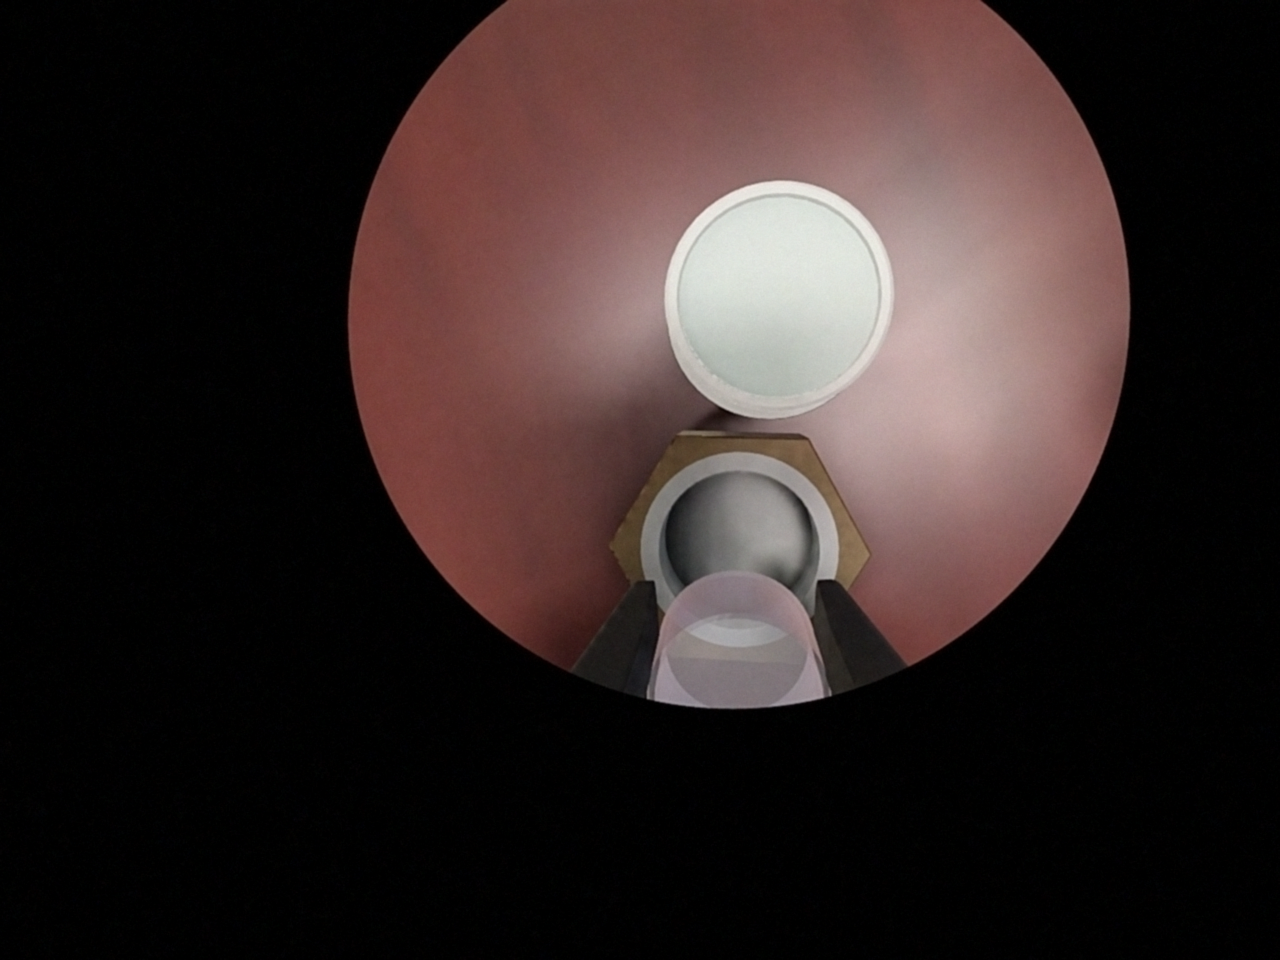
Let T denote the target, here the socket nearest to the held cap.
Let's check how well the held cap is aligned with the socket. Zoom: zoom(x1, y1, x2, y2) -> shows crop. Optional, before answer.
zoom(520, 380, 1000, 860)
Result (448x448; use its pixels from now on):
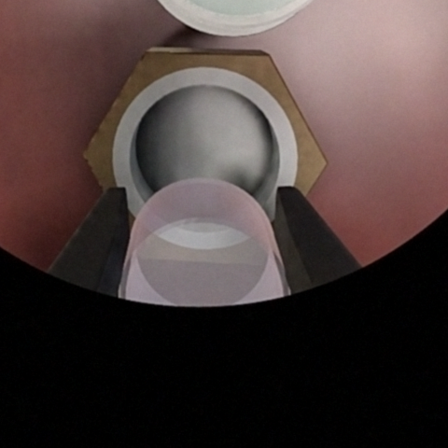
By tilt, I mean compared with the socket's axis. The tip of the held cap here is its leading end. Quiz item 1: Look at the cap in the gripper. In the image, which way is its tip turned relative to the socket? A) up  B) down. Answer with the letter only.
A
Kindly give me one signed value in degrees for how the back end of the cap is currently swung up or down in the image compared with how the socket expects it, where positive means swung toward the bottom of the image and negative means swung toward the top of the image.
+3°
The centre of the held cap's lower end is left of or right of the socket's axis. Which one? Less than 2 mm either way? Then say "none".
none
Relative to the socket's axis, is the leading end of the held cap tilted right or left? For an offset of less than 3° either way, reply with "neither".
neither
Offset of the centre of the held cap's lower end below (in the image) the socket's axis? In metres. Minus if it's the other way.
0.0140
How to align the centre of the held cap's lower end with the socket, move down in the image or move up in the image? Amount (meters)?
up, 0.0140 m
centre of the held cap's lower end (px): (201, 247)
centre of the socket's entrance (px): (204, 159)
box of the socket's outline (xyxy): [129, 84, 280, 232]
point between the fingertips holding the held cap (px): (201, 214)
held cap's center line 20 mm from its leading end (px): (203, 289)
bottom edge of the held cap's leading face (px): (201, 316)
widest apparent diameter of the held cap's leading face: 145 px
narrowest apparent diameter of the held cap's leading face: 138 px
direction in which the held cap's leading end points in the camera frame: [0.09, -0.14, 0.99]
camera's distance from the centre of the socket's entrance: 15.8 cm
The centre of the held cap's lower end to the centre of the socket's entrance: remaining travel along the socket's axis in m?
Unclear from nearly end-on: about 0.0000 to 0.0120 m. A look from the side would help.
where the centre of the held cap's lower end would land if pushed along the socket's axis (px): (201, 234)
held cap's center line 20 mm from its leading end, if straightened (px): (202, 282)
